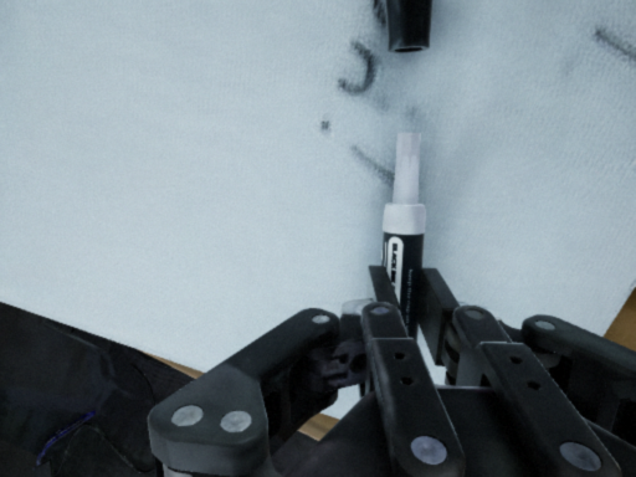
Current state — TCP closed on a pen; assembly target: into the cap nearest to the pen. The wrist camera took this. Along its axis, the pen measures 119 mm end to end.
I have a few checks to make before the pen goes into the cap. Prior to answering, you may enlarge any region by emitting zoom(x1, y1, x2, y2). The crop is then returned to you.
zoom(270, 30, 500, 260)
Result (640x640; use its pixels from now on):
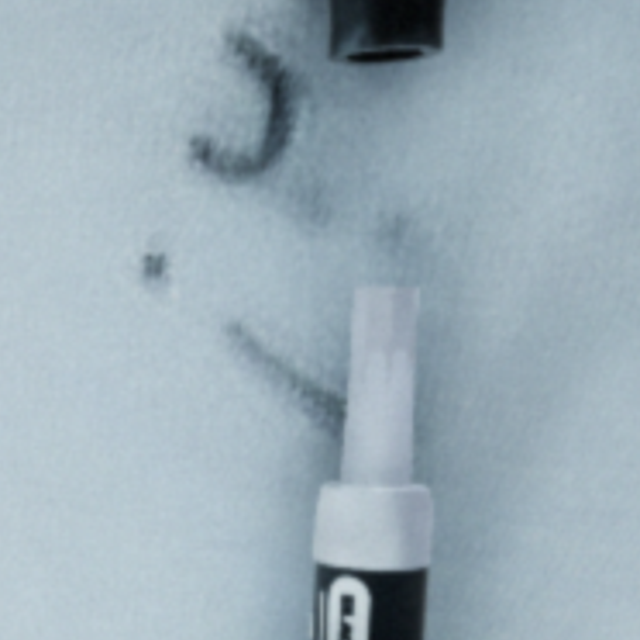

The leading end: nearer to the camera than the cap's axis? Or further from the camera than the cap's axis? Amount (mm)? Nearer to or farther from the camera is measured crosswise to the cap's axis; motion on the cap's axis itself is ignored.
Can't tell exactly from this view: somewhere between 10.0 mm nearer and 3.0 mm further. A closer look or another angle would help.

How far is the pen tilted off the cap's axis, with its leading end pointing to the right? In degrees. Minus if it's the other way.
2.1

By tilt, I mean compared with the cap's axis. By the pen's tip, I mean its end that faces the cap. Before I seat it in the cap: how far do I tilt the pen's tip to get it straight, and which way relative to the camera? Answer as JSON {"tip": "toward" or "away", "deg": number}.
{"tip": "toward", "deg": 6.3}

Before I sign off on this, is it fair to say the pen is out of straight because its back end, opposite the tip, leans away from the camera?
No

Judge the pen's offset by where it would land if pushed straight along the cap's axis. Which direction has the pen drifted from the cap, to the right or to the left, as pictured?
It has drifted to the right.

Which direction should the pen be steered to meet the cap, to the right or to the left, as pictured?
It should be steered to the left.

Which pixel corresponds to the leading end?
(386, 288)

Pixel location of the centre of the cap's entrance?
(384, 55)

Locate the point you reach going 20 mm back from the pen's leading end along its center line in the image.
(378, 433)

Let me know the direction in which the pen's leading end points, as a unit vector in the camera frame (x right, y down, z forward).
[0.02, -0.98, -0.18]

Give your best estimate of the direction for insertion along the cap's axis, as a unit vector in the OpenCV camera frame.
[-0.04, -0.96, -0.27]

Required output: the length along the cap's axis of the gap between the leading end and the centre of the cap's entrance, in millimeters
30.3

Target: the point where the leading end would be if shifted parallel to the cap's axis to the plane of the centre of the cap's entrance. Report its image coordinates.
(392, 52)

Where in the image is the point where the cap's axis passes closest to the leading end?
(380, 287)

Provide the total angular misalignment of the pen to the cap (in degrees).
6.6
